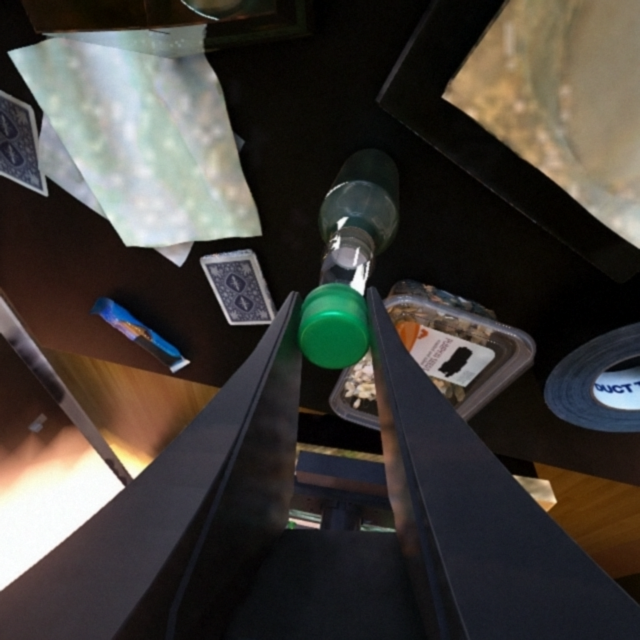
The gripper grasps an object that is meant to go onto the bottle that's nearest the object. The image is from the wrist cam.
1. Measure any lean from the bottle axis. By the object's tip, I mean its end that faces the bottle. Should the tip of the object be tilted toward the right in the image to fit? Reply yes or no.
yes
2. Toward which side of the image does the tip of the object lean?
Left
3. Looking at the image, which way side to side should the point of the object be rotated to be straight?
Right
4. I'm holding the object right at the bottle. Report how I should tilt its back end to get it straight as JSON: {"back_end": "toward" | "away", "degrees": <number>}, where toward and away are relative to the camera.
{"back_end": "away", "degrees": 6.6}
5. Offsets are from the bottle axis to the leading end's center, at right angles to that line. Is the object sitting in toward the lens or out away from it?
out
